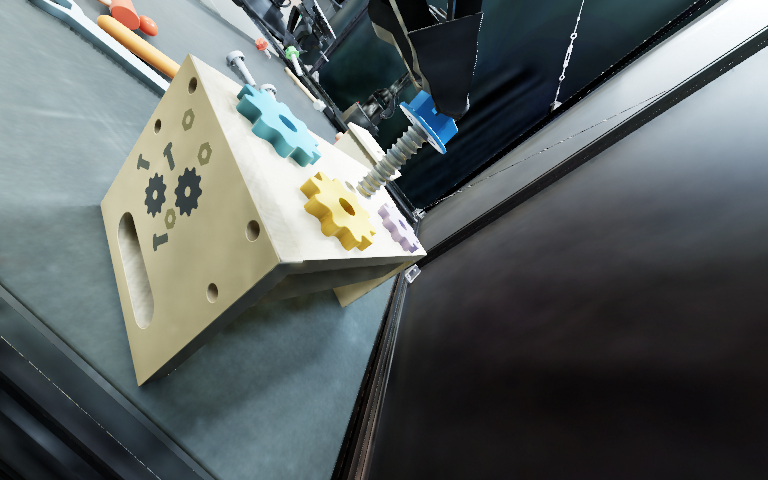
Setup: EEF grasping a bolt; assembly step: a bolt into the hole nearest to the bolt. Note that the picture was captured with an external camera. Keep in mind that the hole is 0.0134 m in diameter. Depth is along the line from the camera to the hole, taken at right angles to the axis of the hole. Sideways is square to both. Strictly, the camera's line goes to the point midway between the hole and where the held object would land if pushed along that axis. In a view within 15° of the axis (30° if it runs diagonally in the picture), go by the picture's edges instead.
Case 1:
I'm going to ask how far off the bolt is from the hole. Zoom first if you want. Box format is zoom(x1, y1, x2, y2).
zoom(320, 120, 430, 230)
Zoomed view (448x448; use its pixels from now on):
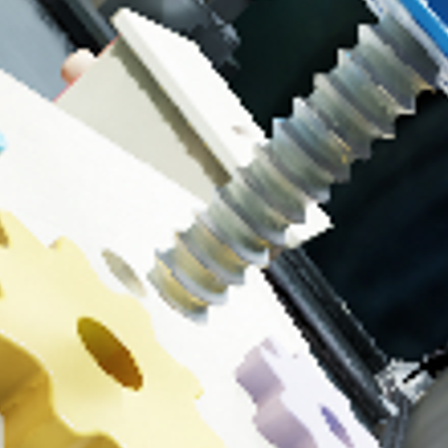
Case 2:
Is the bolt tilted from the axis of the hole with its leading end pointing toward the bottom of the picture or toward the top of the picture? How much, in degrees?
5 degrees down
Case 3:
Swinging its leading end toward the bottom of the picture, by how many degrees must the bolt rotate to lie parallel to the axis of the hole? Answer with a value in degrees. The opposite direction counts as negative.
-5
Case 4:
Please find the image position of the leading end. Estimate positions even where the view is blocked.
(174, 300)
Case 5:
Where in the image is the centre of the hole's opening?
(111, 353)
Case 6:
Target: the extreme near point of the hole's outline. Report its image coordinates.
(97, 364)
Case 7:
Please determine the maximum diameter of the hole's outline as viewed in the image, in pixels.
94
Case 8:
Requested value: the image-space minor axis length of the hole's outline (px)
33
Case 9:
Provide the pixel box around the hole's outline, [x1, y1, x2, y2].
[77, 316, 143, 389]
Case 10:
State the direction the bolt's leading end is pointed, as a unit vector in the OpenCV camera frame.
[-0.70, 0.64, 0.32]
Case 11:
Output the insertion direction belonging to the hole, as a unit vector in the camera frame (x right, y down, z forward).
[-0.76, 0.56, 0.33]
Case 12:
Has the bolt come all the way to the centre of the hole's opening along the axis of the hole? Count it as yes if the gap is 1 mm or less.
no
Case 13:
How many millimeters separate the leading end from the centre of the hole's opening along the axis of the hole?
12 mm
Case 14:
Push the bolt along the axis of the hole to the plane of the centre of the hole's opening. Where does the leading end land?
(112, 353)
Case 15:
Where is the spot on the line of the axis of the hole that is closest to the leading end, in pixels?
(172, 300)
